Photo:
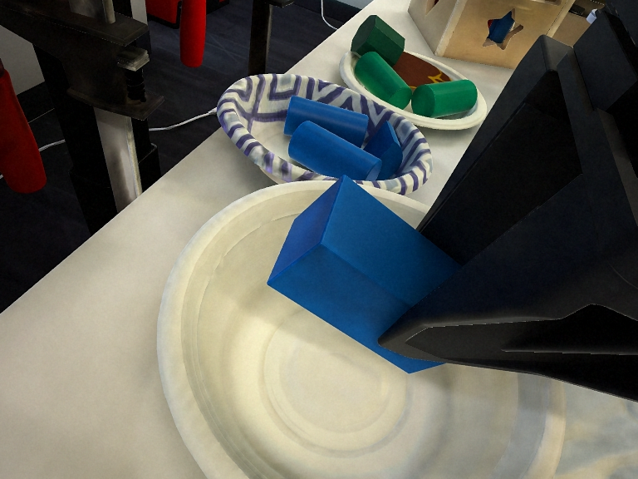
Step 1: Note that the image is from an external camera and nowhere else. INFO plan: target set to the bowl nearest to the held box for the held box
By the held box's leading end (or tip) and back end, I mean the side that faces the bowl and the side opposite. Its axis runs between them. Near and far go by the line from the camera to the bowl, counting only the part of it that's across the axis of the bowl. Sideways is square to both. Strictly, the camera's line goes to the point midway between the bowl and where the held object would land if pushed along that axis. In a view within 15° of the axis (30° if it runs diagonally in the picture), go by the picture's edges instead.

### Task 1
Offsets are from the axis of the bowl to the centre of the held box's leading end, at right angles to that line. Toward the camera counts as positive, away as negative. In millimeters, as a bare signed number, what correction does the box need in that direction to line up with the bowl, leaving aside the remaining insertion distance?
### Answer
-9

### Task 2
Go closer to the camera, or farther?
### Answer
Farther.

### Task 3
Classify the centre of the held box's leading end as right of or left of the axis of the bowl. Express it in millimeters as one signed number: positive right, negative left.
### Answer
-10
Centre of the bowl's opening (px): (372, 314)
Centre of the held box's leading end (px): (351, 296)
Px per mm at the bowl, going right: 2.6
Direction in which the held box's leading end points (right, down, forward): [-0.57, 0.44, 0.70]
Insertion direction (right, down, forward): [-0.21, 0.64, 0.74]
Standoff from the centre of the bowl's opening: 16 mm
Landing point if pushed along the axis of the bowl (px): (339, 319)
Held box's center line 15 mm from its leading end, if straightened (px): (363, 271)
